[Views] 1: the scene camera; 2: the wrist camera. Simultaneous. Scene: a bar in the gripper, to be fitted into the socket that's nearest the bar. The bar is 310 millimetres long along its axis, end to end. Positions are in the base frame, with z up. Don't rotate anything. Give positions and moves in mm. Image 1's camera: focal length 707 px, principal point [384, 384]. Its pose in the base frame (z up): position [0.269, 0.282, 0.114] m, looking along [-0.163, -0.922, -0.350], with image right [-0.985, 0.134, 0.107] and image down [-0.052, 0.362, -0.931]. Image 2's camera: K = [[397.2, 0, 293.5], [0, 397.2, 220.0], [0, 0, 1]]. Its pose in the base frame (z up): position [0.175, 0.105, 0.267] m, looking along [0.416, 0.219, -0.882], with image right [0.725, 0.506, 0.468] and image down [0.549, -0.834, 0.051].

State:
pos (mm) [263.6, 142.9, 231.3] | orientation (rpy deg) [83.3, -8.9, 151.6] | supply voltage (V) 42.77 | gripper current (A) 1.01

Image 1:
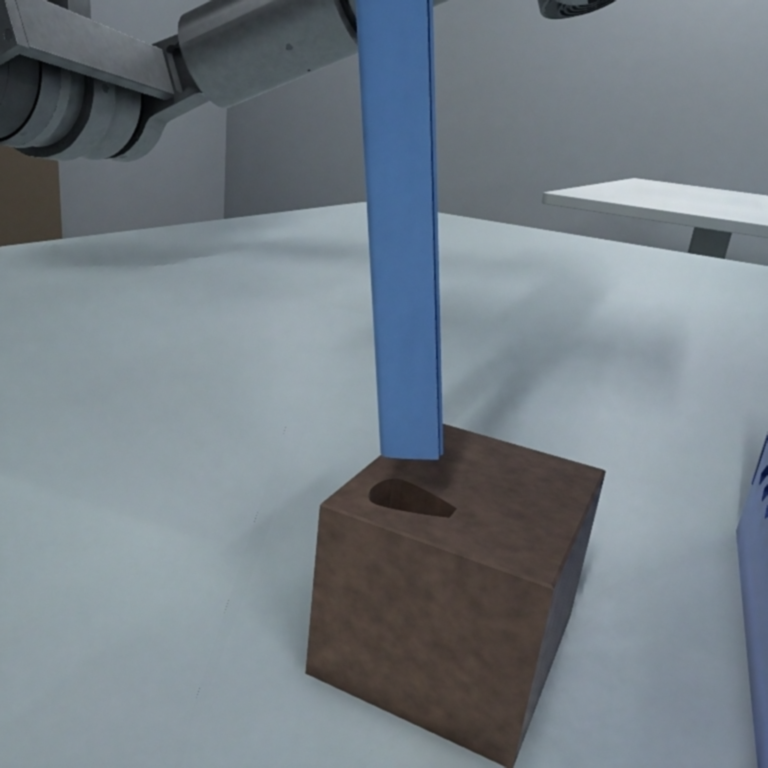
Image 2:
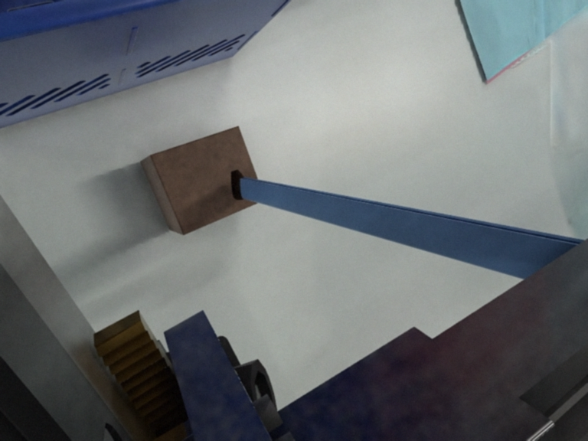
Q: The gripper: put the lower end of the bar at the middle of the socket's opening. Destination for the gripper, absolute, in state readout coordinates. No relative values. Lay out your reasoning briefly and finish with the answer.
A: Now at [263.6, 142.9, 231.3]
Move by [-1.1, 1.9, -9.7]
x: 263.6 - 1.1 = 262.5
y: 142.9 + 1.9 = 144.8
z: 231.3 - 9.7 = 221.6
Answer: [262.5, 144.8, 221.6]
